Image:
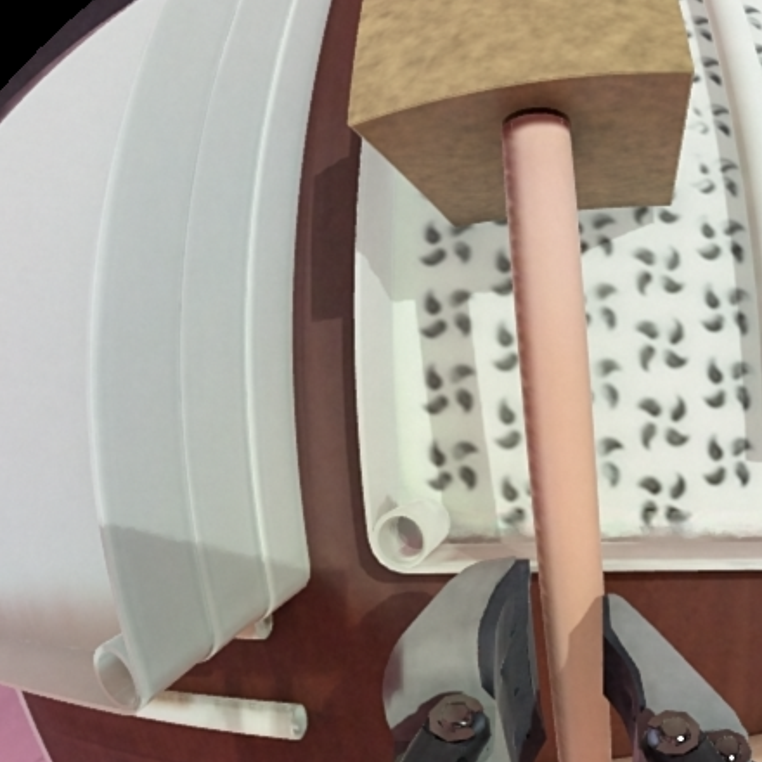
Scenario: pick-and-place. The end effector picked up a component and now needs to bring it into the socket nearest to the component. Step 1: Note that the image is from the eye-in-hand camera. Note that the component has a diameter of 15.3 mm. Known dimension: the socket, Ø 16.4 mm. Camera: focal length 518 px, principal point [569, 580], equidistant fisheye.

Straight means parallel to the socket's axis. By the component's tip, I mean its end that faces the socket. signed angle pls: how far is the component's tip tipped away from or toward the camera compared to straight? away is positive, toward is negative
-5°
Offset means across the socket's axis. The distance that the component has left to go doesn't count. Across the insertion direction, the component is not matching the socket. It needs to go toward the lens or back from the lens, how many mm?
Back from the lens, 3 mm.
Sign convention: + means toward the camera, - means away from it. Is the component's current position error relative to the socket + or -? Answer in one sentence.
The error is +.
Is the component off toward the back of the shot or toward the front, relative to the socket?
Toward the front
